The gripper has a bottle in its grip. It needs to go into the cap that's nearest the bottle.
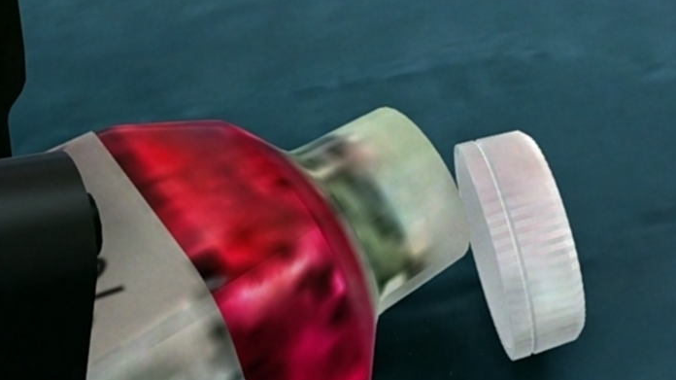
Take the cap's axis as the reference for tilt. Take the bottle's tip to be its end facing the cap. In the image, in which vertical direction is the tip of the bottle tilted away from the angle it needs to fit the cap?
Up
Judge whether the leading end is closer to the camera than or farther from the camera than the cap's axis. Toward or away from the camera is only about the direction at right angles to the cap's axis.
farther
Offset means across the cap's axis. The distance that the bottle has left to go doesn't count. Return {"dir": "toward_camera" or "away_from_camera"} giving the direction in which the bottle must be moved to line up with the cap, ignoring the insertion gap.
{"dir": "toward_camera"}
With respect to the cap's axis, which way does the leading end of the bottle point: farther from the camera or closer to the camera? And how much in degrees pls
farther, 18°
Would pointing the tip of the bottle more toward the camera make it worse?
No
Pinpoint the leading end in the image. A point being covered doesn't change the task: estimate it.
x=418, y=182
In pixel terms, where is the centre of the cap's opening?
x=483, y=250
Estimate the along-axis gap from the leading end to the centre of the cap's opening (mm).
8 mm
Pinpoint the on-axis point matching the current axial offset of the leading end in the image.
x=442, y=261
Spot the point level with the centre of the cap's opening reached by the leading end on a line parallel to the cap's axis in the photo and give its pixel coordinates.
x=456, y=172
